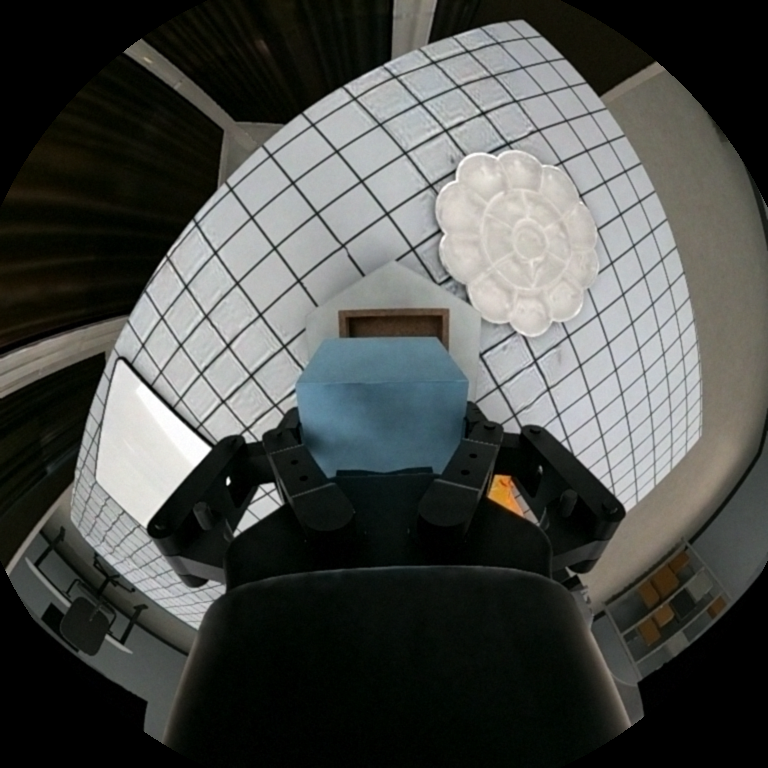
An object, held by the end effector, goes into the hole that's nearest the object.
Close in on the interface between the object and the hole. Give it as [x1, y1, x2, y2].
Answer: [290, 280, 510, 500]
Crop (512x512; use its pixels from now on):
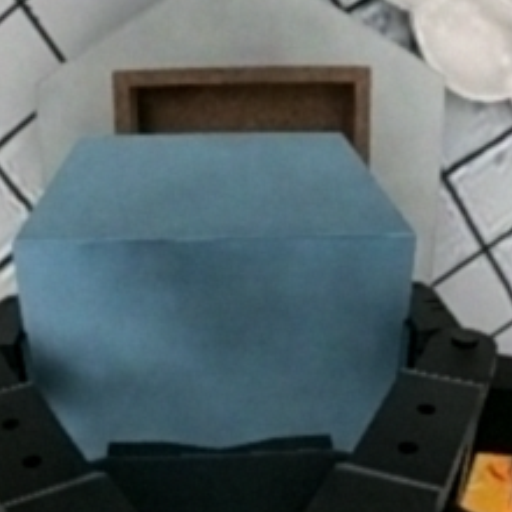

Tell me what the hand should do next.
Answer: Swing the object's back end 4° closer to the camera, pivoting on its leading end. Move the object 12 mm right and 7 mm closer to the camera. Then push it straight in.

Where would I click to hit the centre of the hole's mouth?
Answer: (244, 192)

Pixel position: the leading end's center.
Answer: (212, 253)

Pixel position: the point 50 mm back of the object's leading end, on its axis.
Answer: (216, 347)

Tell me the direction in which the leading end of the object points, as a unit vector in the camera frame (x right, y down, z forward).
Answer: [-0.03, -0.40, 0.91]

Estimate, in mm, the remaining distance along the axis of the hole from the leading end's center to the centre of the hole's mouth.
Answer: Can't tell exactly at this size: probably 27 to 51 mm. A closer look would help.

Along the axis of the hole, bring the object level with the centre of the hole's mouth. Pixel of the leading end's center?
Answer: (211, 215)

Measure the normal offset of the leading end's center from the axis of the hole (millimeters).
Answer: 13 mm
